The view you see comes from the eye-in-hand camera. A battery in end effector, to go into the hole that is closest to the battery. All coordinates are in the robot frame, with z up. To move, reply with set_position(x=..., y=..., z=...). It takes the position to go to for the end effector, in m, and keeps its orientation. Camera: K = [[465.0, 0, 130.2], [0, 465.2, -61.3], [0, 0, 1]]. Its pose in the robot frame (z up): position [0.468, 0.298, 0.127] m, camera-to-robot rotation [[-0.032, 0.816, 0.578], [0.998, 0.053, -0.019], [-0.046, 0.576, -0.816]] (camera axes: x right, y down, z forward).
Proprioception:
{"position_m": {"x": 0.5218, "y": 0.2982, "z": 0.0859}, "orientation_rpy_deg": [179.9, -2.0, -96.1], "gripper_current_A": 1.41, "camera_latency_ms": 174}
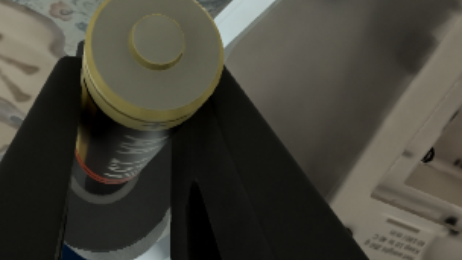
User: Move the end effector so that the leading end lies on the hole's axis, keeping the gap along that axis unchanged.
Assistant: set_position(x=0.5210, y=0.2940, z=0.0825)

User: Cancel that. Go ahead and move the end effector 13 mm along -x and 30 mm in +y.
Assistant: set_position(x=0.5088, y=0.3282, z=0.0859)
